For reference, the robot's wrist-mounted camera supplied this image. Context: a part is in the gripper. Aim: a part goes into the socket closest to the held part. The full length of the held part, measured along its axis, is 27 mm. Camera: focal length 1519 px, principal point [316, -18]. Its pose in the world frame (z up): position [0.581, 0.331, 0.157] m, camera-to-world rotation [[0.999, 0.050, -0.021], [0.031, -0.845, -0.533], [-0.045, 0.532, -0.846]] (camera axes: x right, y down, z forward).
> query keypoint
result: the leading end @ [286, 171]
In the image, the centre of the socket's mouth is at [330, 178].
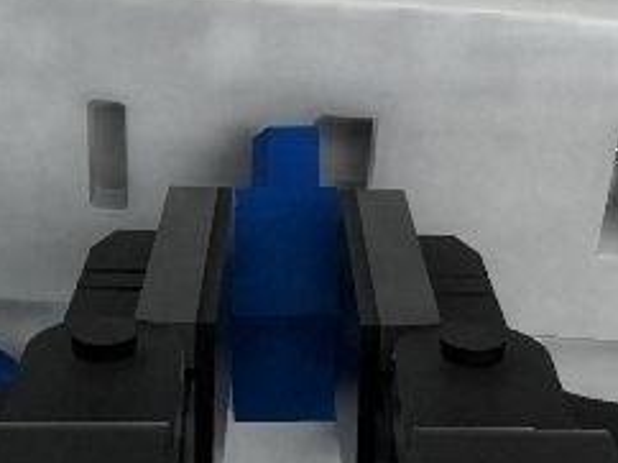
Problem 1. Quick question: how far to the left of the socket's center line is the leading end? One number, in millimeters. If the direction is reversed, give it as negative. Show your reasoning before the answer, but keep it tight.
Leading end at [286, 171], socket at [330, 178]
Gap along the axis ≈ 3.0 mm
Pushed straight in, it lands at [288, 155]
Its miss has a component of 44.5 px to the left
Scale that way ≈ 8.29 px/mm
Offset = 44.5 / 8.29 = 5.4 mm
Answer: 5.4

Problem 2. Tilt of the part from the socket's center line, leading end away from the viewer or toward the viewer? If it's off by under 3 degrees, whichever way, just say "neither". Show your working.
If it were straight, the part would be seen about 39° from end-on
It's seen about 52° from end-on
Its tail end leans 52 - 39 = 13° away from the viewer, so its leading end points toward the viewer
Answer: Toward

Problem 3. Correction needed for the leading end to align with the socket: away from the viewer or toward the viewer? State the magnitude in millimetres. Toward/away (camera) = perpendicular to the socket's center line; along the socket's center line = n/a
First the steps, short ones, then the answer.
Leading end at [286, 171], socket at [330, 178]
Gap along the axis ≈ 3.0 mm
Pushed straight in, it lands at [288, 155]
Its miss has a component of 19.5 px toward the viewer
Scale that way ≈ 6.49 px/mm
Offset = 19.5 / 6.49 = 3.0 mm
Answer: 3.0 mm away

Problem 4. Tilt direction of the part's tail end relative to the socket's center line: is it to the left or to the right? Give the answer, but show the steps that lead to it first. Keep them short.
Leading end at [286, 171]
20 mm back along its center line: [285, 316]
If it were straight, that would be at [274, 290]
The difference has a component of 12.4 px to the right
At about 9.25 px/mm, that's 12.4 / 9.25 = 1.3 mm
Its tail end leans asin(1.3 / 20) = 4° that way, so its leading end points to the left
Answer: Right

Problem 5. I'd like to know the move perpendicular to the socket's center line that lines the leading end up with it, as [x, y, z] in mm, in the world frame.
[5.3, -3.2, 0.0]

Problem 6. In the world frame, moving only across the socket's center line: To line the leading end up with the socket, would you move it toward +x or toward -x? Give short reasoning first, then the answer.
Move to the right ≈ 5.4 mm, along [1.00, -0.03, 0.00]
Move away from the viewer ≈ 3.0 mm, along [-0.03, -1.00, 0.00]
x: 5.4 × 1.0 + 3.0 × -0.03 = 5.3 mm
Answer: +x

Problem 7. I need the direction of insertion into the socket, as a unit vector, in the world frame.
[0.00, 0.00, -1.00]
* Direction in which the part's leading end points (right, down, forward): [-0.01, -0.70, 0.71]
